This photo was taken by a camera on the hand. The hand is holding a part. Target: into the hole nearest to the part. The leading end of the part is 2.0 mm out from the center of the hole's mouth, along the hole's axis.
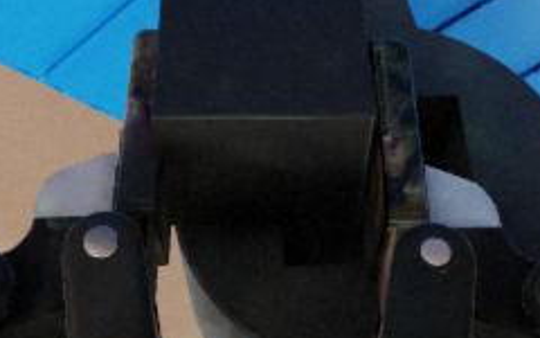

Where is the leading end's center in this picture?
[261, 147]

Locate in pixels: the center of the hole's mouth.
[376, 175]

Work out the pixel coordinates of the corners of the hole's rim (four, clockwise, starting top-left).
[277, 100], [457, 95], [489, 260], [283, 266]

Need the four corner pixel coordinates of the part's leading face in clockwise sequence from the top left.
[178, 78], [343, 76], [357, 225], [168, 227]

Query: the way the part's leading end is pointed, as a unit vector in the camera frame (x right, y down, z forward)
[0.01, 0.63, 0.78]

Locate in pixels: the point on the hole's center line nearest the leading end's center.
[376, 169]

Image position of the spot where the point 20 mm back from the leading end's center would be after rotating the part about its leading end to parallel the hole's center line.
[258, 86]

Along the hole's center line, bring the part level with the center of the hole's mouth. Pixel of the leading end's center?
[262, 152]

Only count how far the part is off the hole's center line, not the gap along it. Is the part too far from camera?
Yes

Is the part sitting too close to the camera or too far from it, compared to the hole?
Too far

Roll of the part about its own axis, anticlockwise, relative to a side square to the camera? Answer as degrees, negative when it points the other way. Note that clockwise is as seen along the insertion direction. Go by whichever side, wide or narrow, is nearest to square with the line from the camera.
1

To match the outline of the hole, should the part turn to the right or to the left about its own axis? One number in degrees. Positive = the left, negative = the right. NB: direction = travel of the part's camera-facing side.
0

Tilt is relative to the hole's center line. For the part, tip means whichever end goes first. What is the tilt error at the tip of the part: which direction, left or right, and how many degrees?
Left, 2°

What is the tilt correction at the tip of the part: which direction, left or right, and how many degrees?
Right, 2°

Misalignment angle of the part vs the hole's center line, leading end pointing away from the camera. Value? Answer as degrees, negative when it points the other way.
0
